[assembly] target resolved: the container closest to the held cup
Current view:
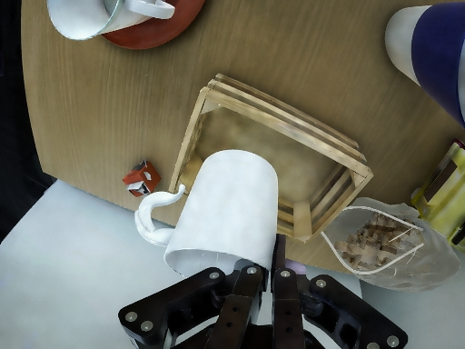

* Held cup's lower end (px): (238, 178)
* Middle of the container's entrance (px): (265, 184)
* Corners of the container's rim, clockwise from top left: (204, 98), (366, 178), (305, 242), (173, 188)
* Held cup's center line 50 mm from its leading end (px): (227, 231)
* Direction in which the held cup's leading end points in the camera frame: [0.17, -0.73, 0.66]
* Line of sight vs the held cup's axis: 49 degrees
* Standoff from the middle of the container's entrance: 8 mm
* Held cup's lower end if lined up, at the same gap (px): (265, 190)
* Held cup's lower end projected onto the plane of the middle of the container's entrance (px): (240, 172)

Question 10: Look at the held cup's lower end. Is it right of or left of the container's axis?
Left

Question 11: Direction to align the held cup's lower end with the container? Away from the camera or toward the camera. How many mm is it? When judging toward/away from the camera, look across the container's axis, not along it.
Away, 8 mm

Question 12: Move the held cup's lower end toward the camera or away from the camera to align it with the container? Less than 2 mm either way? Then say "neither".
Away

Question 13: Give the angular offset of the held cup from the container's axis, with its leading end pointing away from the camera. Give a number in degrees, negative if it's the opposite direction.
-11

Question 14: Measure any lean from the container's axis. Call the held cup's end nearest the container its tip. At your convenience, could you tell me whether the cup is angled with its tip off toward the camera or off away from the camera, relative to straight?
Toward
